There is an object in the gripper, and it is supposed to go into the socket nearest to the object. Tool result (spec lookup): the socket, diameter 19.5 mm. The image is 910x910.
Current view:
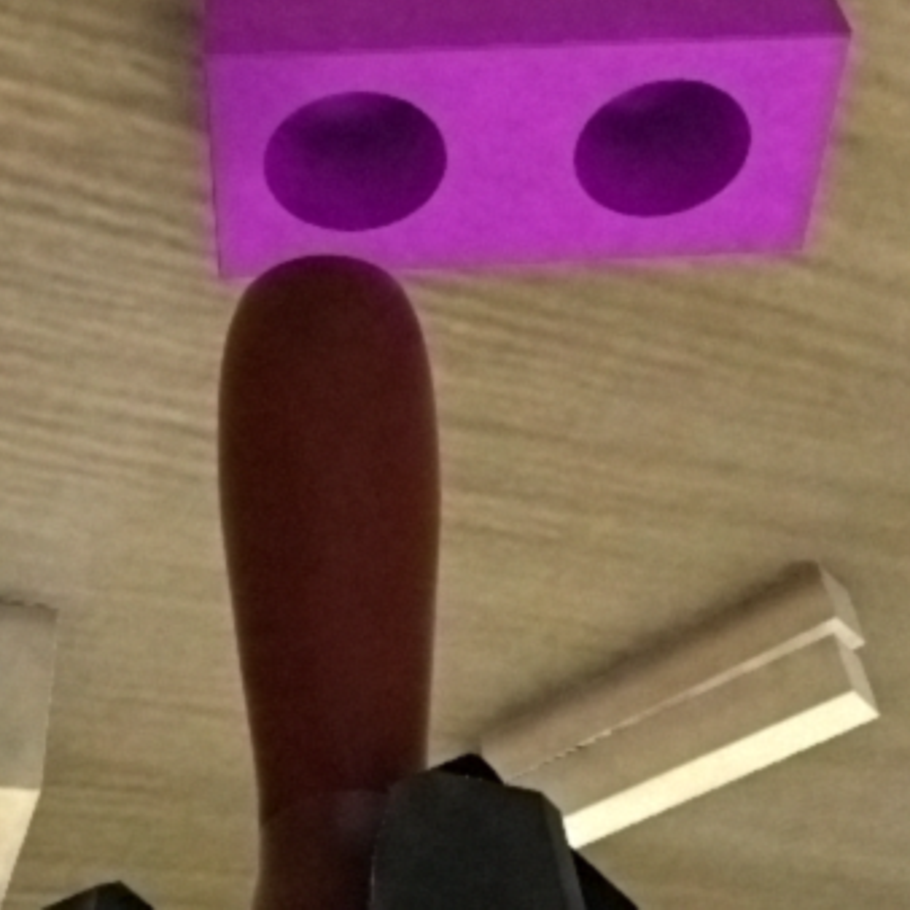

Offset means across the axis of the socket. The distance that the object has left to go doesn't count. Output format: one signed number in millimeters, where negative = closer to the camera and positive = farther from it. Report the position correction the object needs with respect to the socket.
3.0
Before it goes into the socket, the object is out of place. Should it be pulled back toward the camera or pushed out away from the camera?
Pushed out
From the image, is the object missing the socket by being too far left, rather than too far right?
Yes
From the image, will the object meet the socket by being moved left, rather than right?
No
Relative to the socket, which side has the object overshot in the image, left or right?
Left
